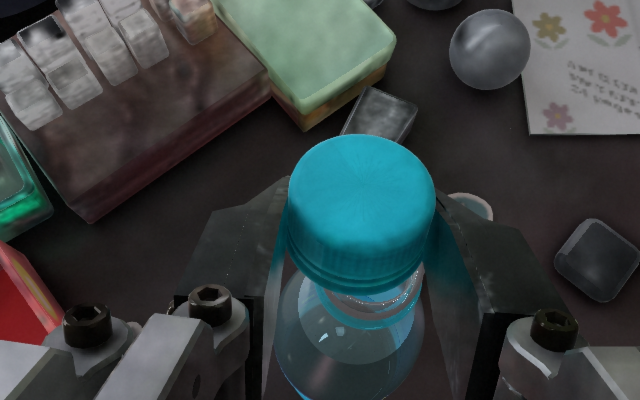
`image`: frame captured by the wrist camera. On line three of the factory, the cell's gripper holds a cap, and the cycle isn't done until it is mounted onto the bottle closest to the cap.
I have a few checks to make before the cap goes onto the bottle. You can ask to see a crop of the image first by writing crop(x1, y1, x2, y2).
crop(220, 90, 490, 360)
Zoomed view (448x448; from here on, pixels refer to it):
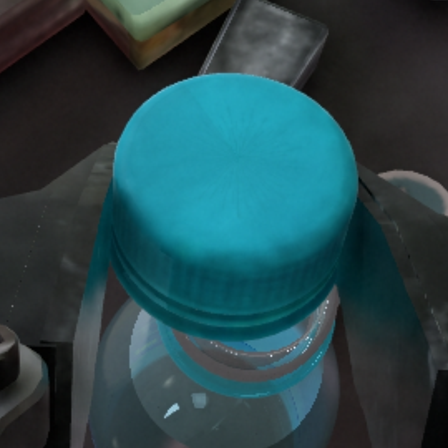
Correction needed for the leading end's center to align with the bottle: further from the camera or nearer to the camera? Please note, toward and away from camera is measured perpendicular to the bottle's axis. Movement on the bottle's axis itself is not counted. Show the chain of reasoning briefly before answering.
Leading end at (224, 234), bottle at (254, 282)
Gap along the axis ≈ 13.6 mm
Pushed straight on, it lands at (218, 262)
Its miss has a component of 8.4 px further from the camera
Scale that way ≈ 6.48 px/mm
Offset = 8.4 / 6.48 = 1.3 mm
Answer: nearer
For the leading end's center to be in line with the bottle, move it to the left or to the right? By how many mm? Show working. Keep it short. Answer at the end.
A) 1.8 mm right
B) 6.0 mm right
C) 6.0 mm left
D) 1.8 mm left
Leading end at (224, 234), bottle at (254, 282)
Gap along the axis ≈ 13.6 mm
Pushed straight on, it lands at (218, 262)
Its miss has a component of 40.5 px to the left
Scale that way ≈ 6.76 px/mm
Offset = 40.5 / 6.76 = 6.0 mm
Answer: B
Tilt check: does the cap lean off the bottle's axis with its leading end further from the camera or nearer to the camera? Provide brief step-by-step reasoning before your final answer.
If it were straight, the cap would be seen about 18° from end-on
It's seen about 32° from end-on
Its top leans 32 - 18 = 14° further from the camera, so its leading end points nearer to the camera
Answer: nearer
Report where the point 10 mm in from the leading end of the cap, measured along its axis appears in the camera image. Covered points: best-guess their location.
(231, 193)
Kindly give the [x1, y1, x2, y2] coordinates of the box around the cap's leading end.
[105, 139, 342, 343]
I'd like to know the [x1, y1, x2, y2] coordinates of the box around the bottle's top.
[174, 205, 336, 363]
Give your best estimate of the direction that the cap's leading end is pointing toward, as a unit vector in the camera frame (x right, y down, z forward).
[-0.04, 0.57, 0.82]
